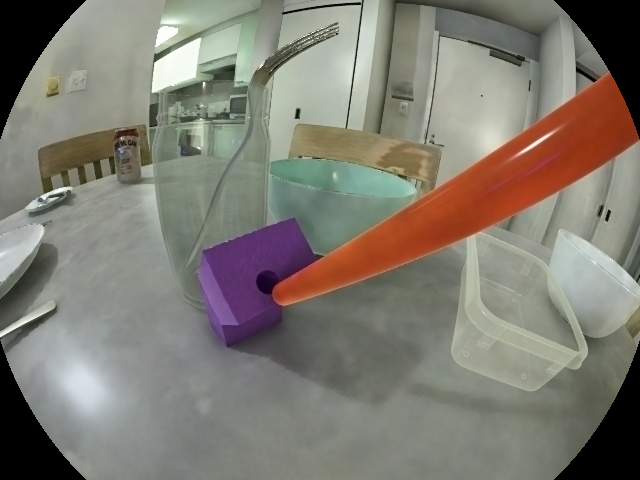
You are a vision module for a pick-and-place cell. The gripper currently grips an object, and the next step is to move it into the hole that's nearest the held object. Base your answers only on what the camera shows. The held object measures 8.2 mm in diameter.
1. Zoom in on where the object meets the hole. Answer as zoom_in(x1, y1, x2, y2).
zoom_in(230, 240, 330, 340)
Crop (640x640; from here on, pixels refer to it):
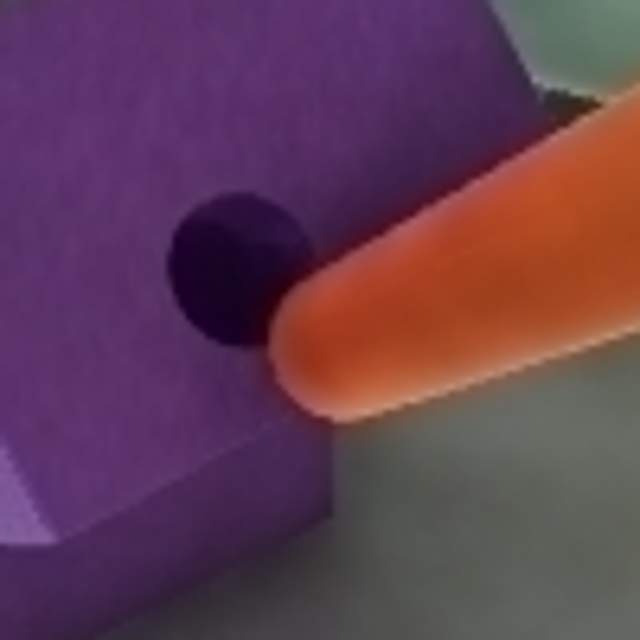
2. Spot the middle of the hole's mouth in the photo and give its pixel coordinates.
(244, 270)
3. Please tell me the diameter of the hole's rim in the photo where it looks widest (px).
159 px
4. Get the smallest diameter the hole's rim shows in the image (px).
145 px
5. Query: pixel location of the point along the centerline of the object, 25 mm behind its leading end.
(559, 248)
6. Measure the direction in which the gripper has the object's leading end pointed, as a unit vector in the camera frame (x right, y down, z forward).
[-0.50, 0.36, 0.79]
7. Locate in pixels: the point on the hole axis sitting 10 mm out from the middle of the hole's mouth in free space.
(306, 235)
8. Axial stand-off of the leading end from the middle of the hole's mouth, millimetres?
3 mm
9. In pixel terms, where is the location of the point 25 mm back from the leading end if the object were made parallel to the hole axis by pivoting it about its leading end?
(569, 263)
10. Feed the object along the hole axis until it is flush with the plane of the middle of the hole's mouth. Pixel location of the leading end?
(317, 354)
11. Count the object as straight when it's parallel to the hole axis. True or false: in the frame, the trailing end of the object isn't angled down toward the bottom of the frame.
True
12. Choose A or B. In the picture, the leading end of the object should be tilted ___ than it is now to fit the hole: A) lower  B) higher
B
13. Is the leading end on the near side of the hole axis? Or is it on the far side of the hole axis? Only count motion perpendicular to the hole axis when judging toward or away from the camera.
Far side
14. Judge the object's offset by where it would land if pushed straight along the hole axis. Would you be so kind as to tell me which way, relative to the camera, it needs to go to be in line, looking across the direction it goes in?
Toward the camera
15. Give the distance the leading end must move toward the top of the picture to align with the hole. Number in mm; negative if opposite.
6
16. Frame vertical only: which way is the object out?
Toward the bottom
